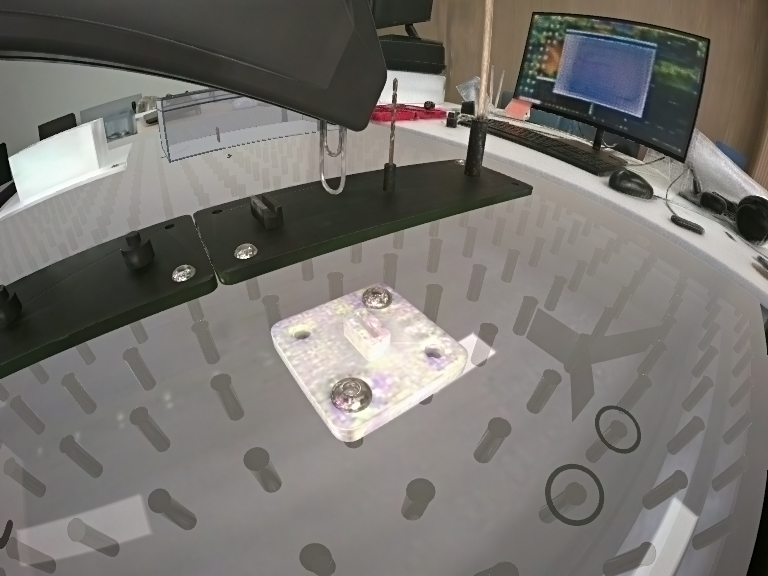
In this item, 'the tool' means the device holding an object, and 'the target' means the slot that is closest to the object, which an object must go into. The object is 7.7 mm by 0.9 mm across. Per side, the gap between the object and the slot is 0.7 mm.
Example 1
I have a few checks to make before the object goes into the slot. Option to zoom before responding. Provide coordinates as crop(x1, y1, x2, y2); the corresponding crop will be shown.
crop(180, 60, 530, 410)
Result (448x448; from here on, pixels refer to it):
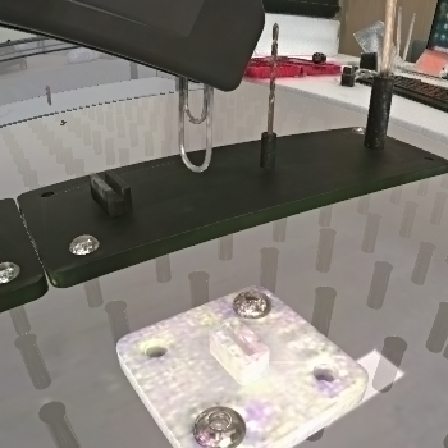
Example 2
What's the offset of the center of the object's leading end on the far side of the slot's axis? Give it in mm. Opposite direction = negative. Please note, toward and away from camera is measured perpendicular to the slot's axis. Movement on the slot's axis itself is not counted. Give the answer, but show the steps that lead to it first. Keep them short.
Leading end at (194, 171), slot at (238, 338)
Gap along the axis ≈ 32.2 mm
Pushed straight in, it lands at (200, 327)
Its miss has a component of 11.1 px away from the camera
Scale that way ≈ 3.43 px/mm
Offset = 11.1 / 3.43 = 3.2 mm
Answer: 3.2
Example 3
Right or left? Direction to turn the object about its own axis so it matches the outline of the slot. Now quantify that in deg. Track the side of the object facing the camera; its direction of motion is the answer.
9° left
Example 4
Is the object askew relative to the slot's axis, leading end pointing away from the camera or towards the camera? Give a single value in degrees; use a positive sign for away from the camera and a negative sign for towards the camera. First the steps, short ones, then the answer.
If it were straight, the object would be seen about 70° from end-on
It's seen about 70° from end-on
Its upper end leans 70 - 70 = 0°
Answer: 0
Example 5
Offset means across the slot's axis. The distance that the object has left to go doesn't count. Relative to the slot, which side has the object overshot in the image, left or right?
Left
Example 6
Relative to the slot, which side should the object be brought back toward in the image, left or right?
Right
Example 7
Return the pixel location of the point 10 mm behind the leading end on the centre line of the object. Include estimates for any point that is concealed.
(195, 109)
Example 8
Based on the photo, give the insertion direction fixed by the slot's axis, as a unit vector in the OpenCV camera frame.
[-0.05, 0.80, 0.59]
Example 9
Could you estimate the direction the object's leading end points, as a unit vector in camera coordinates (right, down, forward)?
[-0.07, 0.81, 0.58]
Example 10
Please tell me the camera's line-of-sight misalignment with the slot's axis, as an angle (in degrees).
47
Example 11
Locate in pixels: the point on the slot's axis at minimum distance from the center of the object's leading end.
(242, 178)
